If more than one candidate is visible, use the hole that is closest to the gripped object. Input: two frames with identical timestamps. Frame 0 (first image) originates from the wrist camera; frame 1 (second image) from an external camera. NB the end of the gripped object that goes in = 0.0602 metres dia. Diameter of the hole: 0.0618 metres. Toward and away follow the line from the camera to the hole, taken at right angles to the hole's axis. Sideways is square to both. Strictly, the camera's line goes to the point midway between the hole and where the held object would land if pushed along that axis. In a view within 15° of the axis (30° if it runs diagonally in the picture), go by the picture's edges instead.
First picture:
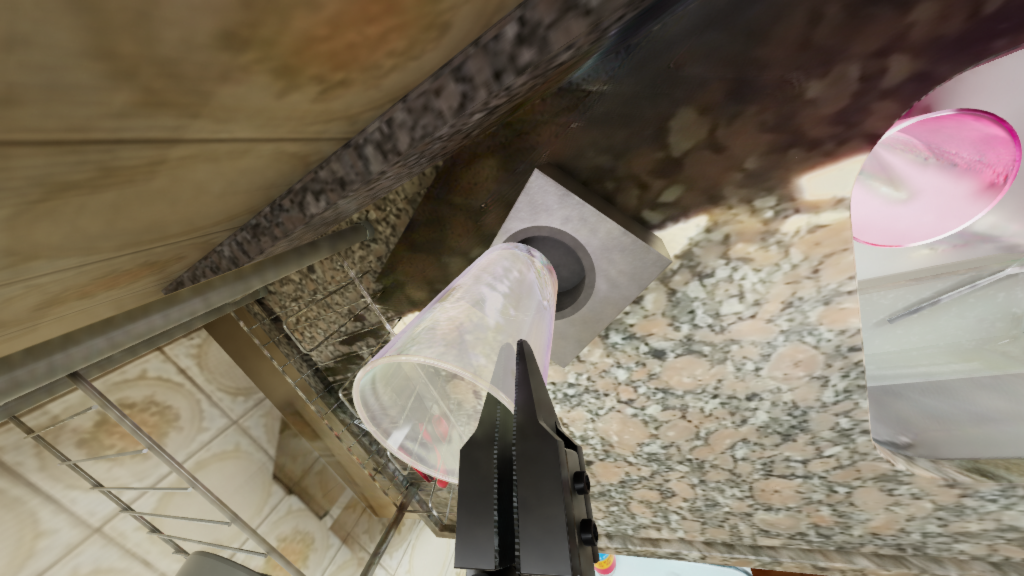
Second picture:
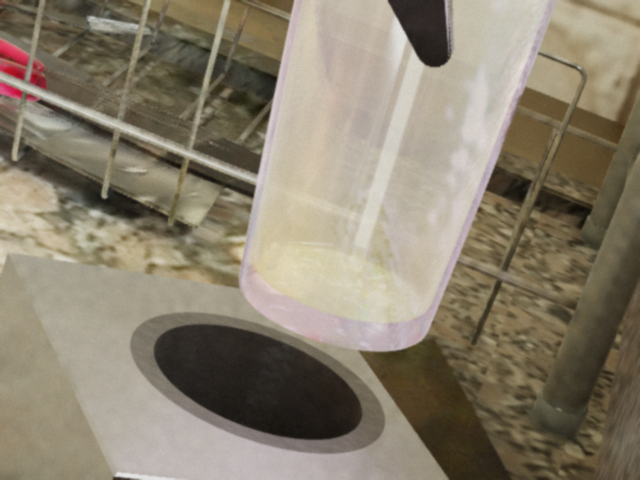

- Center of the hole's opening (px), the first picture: (542, 276)
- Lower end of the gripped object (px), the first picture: (516, 280)
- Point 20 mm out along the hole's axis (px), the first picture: (536, 288)
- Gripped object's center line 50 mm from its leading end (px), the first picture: (492, 326)
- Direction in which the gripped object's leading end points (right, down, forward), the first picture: [0.25, -0.50, 0.83]
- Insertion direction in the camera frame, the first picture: [0.28, -0.44, 0.85]
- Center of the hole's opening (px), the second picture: (258, 379)
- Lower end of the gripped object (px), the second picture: (331, 308)
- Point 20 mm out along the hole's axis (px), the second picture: (281, 318)
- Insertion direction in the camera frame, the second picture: [-0.33, 0.88, 0.35]
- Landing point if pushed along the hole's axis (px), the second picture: (302, 384)
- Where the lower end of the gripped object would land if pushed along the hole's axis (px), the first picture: (525, 266)
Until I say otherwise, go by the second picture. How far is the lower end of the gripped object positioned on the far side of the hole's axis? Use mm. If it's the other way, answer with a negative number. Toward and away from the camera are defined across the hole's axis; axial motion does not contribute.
7.4
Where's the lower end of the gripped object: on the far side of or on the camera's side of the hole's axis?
Far side
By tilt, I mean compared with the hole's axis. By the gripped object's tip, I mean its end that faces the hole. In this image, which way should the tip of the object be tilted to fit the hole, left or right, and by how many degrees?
Left, 4.1 degrees
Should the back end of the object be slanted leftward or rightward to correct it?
It should be slanted rightward.
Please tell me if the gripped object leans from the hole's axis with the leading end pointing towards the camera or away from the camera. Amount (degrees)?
Towards, 0.4 degrees
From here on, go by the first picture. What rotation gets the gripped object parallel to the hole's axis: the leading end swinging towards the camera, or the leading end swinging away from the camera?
Away
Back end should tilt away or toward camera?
toward
